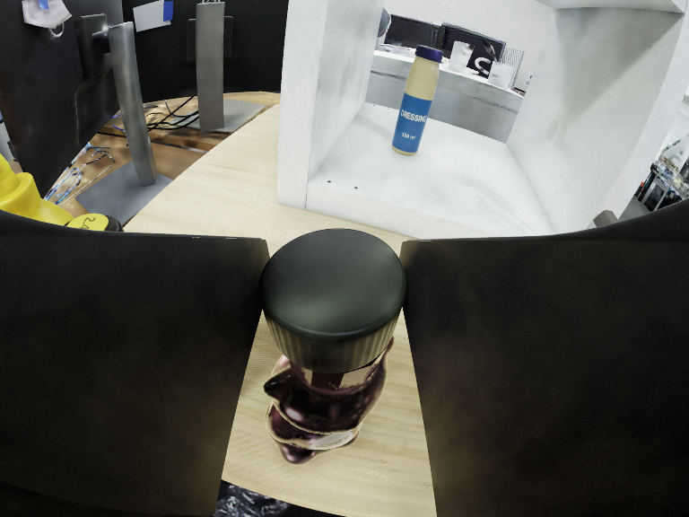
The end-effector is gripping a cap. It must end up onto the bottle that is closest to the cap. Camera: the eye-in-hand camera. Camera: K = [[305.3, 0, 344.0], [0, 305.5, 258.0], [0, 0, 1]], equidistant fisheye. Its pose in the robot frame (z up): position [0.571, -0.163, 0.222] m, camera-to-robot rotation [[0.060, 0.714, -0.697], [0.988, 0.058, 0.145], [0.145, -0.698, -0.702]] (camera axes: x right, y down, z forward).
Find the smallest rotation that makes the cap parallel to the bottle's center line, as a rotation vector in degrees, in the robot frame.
[-8, -3, 0]
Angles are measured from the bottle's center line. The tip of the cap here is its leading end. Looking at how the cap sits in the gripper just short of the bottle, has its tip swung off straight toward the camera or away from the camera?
Its tip has swung 5° away from the camera.
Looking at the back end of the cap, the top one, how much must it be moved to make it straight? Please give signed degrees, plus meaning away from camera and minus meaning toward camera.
+5°
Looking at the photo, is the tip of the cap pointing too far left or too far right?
It's pointing too far right.
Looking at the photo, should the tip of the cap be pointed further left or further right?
It should be pointed further left.
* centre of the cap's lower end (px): (332, 313)
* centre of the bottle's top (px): (337, 323)
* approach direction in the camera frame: [-0.14, 0.70, 0.70]
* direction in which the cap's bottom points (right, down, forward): [-0.01, 0.66, 0.75]
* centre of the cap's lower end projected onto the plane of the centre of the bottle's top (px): (330, 323)
